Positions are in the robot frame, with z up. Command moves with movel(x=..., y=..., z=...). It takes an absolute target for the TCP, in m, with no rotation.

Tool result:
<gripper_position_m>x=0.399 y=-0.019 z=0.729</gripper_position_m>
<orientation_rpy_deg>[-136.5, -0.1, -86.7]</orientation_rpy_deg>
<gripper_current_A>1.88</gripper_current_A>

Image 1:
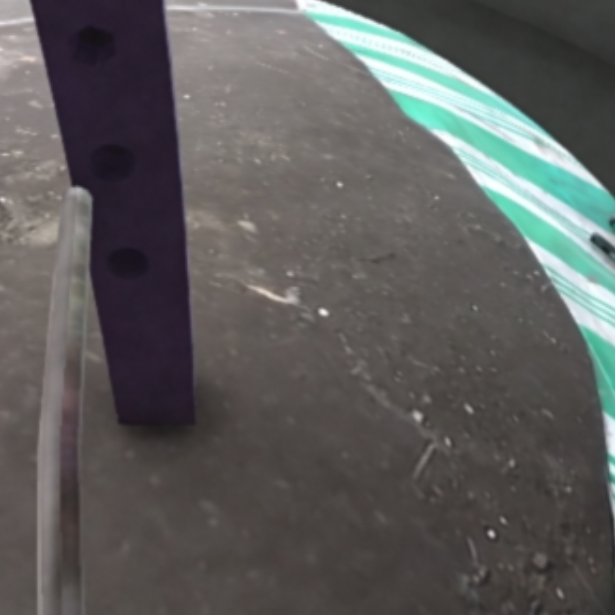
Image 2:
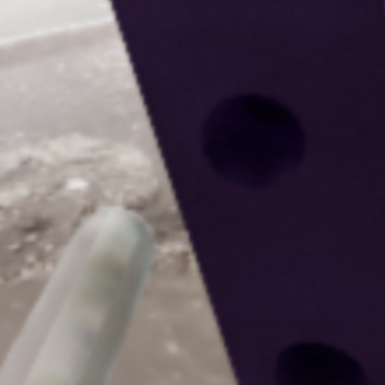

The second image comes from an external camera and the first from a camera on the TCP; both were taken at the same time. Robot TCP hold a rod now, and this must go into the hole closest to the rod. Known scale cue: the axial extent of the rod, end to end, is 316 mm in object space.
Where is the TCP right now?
x=0.399 y=-0.019 z=0.729
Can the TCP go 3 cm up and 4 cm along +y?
movel(x=0.399, y=0.021, z=0.759)
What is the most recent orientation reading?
[-136.5, -0.1, -86.7]
